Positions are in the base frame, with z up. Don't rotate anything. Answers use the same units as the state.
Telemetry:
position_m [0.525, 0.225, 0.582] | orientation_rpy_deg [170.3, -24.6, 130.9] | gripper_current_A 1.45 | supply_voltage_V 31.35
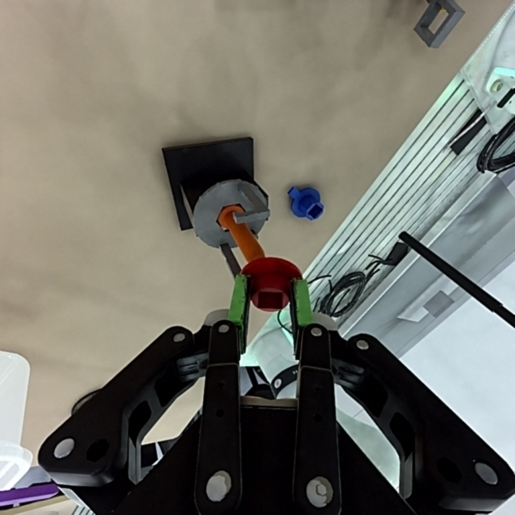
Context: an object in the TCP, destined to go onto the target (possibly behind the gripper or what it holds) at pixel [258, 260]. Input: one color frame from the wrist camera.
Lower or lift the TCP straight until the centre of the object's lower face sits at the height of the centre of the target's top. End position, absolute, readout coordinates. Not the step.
[0.525, 0.225, 0.561]
